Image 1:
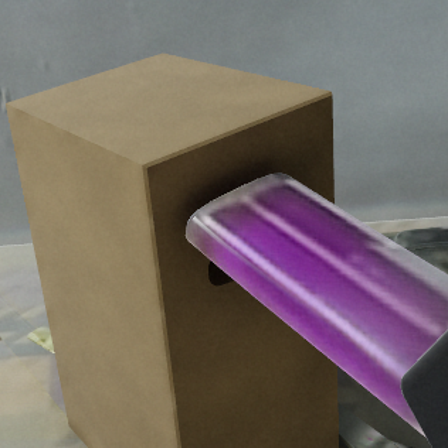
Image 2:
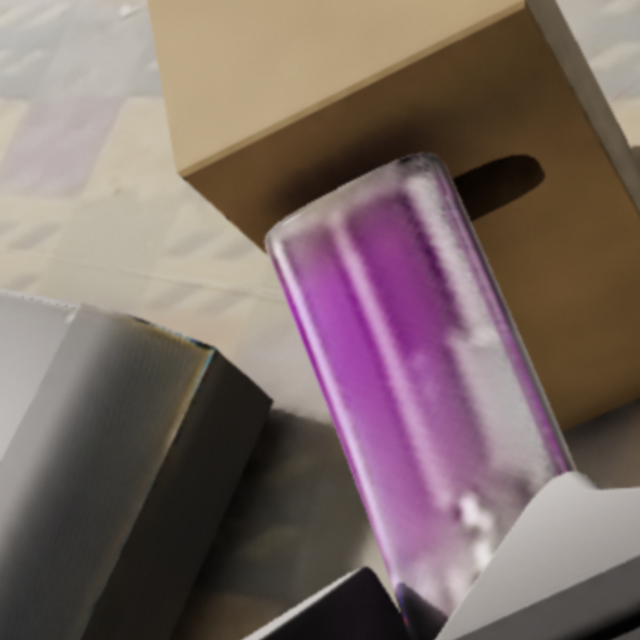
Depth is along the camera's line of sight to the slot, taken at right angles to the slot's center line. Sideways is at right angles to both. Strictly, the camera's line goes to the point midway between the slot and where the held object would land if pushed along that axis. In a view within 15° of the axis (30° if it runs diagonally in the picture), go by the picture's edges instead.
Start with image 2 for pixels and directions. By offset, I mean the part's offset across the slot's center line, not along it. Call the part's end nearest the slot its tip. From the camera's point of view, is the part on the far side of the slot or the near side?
The near side
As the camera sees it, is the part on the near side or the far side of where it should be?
the near side
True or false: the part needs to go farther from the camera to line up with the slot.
True
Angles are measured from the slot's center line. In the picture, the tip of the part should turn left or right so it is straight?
right
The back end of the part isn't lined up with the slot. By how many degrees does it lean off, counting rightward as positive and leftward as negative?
+5°
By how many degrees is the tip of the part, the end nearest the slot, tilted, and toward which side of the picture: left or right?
5° to the left
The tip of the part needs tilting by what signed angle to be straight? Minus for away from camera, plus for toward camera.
-13°
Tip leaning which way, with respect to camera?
Toward the camera.
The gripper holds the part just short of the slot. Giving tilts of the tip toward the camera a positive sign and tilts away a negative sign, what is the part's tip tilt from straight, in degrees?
+13°
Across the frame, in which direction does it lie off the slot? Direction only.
left
